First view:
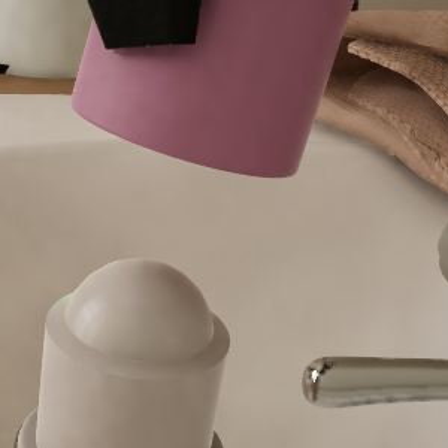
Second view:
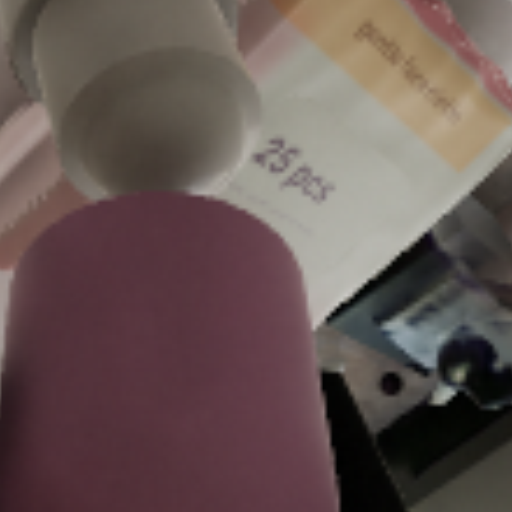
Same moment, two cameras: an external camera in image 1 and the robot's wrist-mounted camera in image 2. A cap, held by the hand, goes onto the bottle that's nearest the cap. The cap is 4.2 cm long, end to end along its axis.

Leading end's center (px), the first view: [184, 136]
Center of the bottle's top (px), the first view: [147, 267]
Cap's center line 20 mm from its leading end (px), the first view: [223, 8]
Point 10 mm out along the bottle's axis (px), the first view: [154, 210]
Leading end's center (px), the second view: [158, 303]
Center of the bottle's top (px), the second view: [181, 186]
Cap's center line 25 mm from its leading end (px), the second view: [163, 467]
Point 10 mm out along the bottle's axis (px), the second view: [199, 237]
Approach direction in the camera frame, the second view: [-0.27, -0.69, 0.67]
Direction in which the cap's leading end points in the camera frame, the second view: [-0.07, -0.66, 0.75]
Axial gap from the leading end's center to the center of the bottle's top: 20 mm
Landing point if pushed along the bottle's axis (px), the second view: [125, 197]
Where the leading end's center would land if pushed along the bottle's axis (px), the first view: [167, 250]
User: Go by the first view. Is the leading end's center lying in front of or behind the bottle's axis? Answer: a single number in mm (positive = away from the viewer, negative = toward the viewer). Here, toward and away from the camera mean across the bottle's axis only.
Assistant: 7
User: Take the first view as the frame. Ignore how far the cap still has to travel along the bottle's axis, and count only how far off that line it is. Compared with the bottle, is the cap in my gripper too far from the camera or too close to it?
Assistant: It's too far from the camera.
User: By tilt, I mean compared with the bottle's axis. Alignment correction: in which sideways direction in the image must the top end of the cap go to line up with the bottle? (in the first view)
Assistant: Left
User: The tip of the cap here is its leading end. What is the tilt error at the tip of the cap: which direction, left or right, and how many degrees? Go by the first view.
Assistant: Left, 9°
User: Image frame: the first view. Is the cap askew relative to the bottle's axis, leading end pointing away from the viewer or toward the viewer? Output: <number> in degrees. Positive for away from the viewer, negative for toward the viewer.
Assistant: -9
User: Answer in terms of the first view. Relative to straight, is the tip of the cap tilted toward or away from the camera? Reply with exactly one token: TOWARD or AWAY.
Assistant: TOWARD
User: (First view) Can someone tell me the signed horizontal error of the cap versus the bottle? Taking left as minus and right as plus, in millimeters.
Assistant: +3 mm
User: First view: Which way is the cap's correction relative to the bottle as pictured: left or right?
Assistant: Left
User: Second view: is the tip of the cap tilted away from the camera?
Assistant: yes
